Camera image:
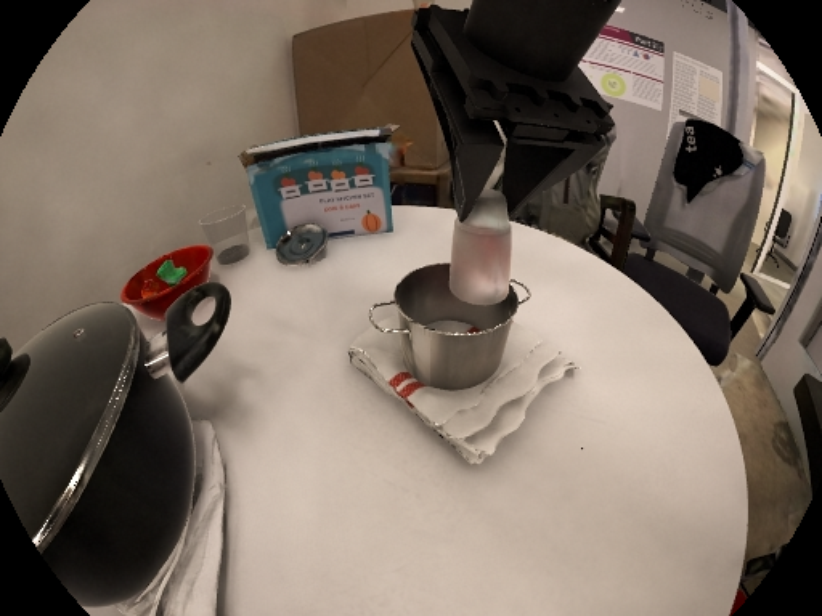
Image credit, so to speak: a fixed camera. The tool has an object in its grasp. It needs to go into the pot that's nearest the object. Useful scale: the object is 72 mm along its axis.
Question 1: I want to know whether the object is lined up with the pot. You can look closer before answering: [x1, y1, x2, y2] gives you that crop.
[380, 130, 680, 430]
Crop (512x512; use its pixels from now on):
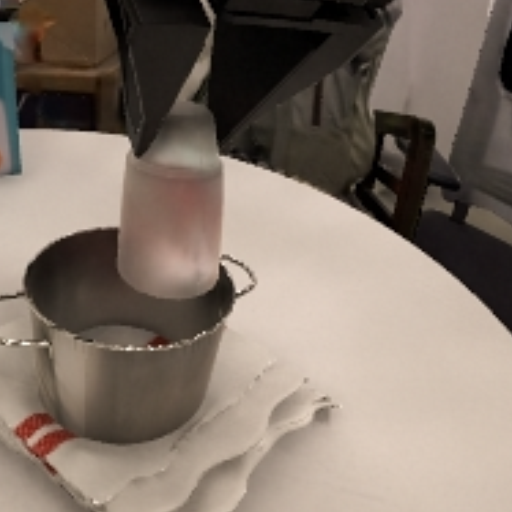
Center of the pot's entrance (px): [129, 278]
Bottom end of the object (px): [167, 268]
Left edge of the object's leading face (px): [117, 263]
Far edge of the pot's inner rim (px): [136, 230]
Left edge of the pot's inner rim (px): [29, 269]
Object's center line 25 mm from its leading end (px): [174, 219]
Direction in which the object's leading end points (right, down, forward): [0.02, 0.78, 0.62]
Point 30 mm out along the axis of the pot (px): [133, 218]
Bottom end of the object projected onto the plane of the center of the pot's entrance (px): [166, 279]
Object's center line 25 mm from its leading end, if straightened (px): [173, 217]
